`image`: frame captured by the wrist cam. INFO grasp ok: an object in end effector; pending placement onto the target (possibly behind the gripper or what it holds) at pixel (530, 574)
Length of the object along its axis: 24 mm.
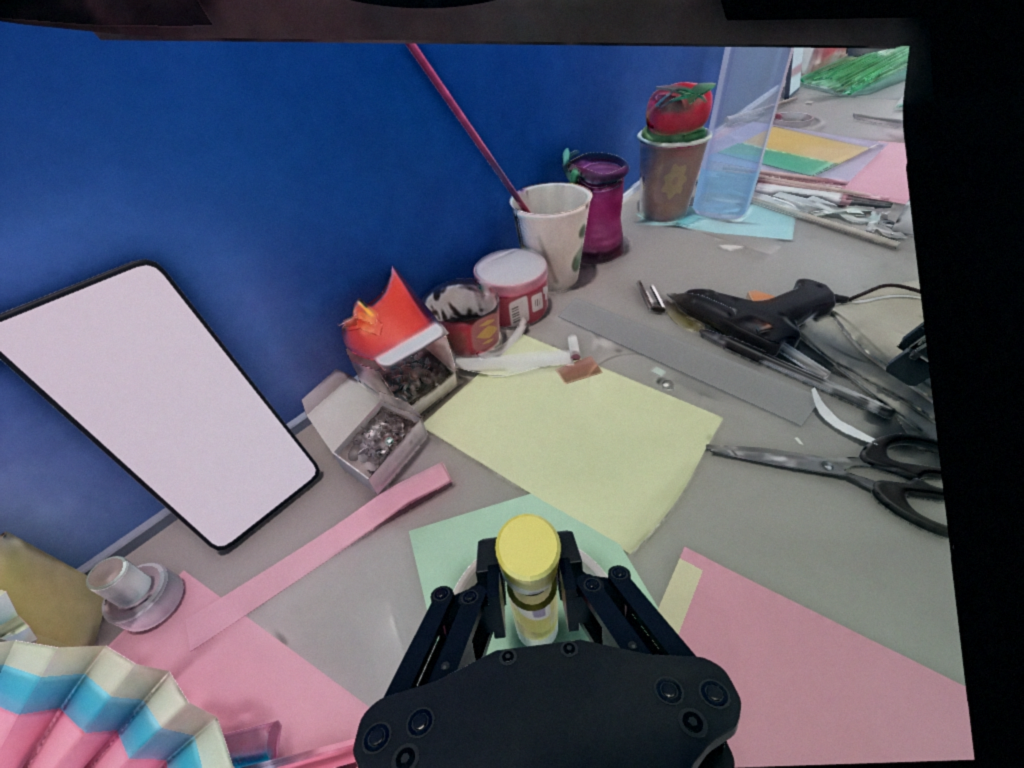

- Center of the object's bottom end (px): [528, 563]
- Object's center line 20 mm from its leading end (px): [528, 548]
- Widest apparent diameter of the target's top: 43 px
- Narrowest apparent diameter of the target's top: 41 px
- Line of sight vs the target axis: 21°
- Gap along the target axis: 15.7 mm
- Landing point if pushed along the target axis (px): [531, 580]
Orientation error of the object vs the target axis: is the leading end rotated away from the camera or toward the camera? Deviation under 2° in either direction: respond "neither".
Away
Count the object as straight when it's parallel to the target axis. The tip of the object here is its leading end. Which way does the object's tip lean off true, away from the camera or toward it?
Away
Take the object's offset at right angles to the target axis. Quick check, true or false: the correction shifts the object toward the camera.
False
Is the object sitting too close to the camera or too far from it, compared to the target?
Too close
